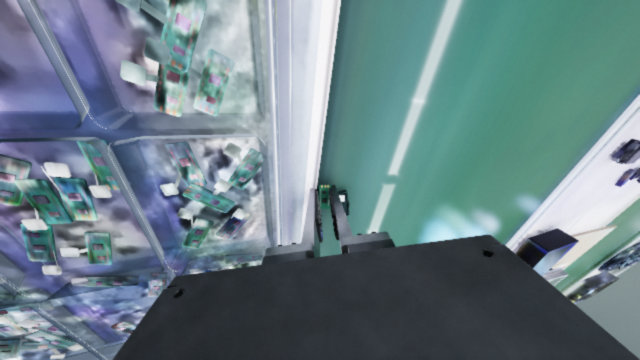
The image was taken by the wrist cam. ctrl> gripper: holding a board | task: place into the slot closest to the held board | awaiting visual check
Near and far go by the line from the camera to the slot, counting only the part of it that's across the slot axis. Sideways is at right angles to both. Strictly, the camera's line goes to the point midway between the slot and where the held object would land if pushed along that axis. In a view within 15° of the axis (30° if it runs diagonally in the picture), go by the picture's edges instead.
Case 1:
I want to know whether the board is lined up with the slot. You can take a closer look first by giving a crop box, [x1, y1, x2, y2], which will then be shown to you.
[270, 140, 370, 240]
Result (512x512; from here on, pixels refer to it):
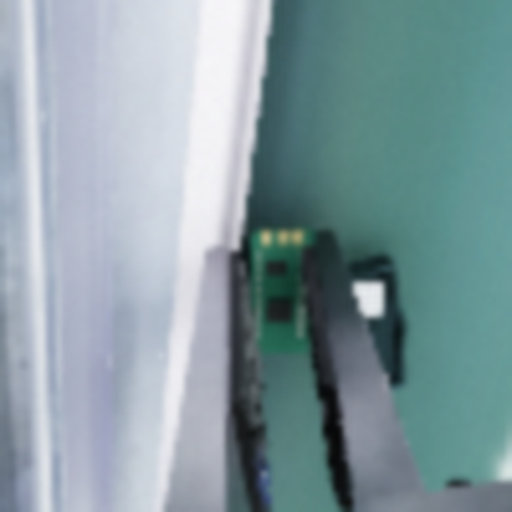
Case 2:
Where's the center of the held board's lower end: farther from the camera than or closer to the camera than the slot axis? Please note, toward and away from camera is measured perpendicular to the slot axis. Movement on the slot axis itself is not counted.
Closer
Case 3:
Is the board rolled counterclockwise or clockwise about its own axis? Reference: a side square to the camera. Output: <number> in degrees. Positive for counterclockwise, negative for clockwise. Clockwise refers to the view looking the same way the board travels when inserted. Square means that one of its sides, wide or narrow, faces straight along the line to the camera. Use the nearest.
-6.4
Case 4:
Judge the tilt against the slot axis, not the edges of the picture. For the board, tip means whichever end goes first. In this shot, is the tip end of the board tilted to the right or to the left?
It's tilted to the right.
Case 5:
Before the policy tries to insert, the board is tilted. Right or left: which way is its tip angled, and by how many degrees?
Right, 13.0 degrees
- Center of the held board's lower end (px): (280,291)
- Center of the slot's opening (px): (366,338)
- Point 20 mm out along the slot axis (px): (407,409)
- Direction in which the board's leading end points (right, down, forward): [-0.05, -0.58, 0.81]
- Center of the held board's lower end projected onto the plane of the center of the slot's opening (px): (277,284)
